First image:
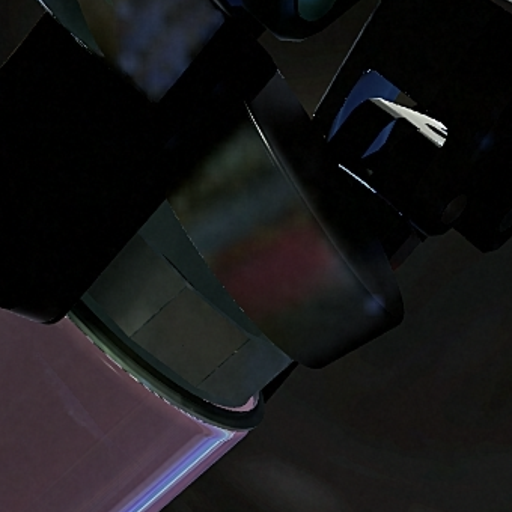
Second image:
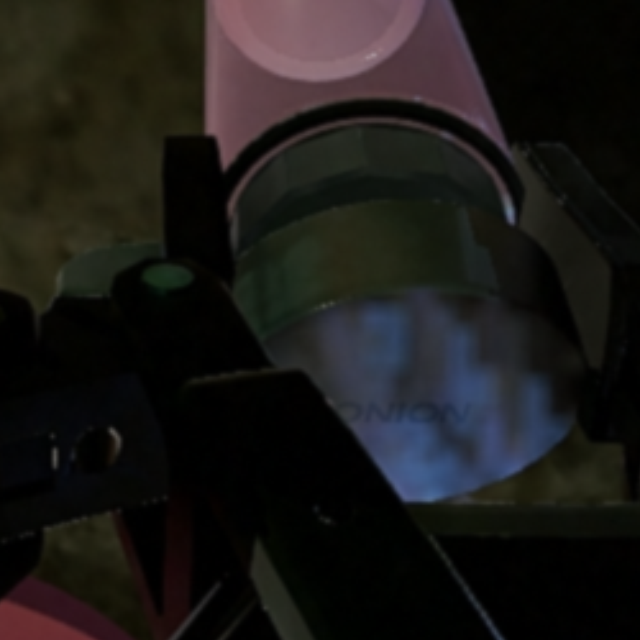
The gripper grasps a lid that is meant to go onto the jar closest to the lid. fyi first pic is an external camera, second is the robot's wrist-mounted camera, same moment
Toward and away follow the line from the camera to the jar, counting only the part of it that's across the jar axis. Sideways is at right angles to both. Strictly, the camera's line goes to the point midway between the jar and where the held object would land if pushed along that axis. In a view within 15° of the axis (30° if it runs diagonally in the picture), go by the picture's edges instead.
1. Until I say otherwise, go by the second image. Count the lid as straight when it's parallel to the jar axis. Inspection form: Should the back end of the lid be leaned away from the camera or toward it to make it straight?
The back end should be leaned 12° toward the camera.
